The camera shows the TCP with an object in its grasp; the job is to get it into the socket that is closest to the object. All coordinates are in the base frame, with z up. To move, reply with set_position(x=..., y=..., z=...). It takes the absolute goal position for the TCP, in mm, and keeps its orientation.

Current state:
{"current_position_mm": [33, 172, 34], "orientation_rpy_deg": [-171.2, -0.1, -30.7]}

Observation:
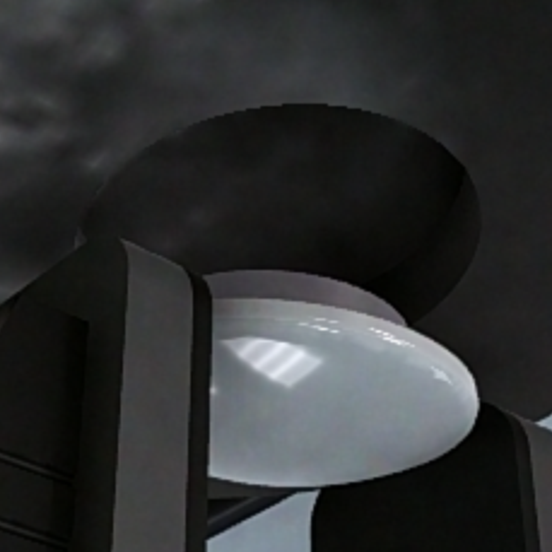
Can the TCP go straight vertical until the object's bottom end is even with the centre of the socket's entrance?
set_position(x=33, y=172, z=29)

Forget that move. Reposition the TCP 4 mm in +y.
set_position(x=33, y=176, z=34)
